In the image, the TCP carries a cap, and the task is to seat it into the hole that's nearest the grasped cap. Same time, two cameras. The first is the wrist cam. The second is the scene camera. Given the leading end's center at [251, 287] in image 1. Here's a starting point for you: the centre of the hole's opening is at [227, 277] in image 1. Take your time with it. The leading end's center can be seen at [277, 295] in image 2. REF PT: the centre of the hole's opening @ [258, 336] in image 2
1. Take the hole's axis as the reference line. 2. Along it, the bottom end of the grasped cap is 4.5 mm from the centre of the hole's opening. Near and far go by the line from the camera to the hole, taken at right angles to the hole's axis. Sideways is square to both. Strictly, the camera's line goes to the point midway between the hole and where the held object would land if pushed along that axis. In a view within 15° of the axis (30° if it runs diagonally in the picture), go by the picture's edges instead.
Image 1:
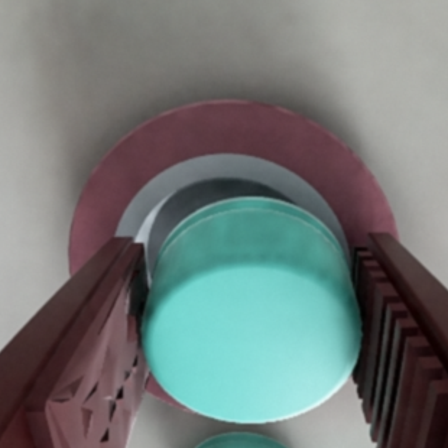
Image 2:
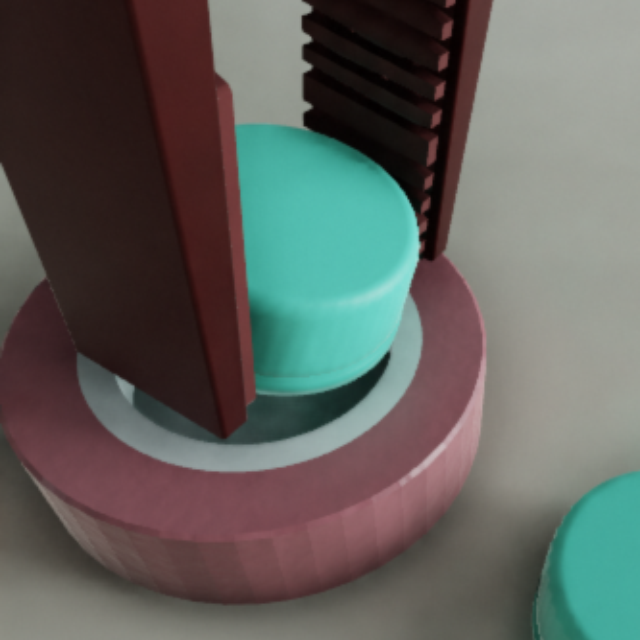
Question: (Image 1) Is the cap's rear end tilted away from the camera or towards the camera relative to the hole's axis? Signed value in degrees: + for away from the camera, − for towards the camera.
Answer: 10.8
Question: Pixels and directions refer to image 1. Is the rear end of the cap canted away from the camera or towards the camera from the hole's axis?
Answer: away
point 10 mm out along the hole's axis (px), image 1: [219, 298]
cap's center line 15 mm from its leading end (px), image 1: [251, 344]
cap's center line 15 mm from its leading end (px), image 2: [290, 219]
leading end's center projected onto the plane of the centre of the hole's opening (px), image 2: [282, 317]
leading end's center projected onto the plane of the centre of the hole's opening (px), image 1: [253, 278]
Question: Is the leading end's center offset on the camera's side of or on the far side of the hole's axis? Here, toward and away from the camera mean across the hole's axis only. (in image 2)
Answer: far side
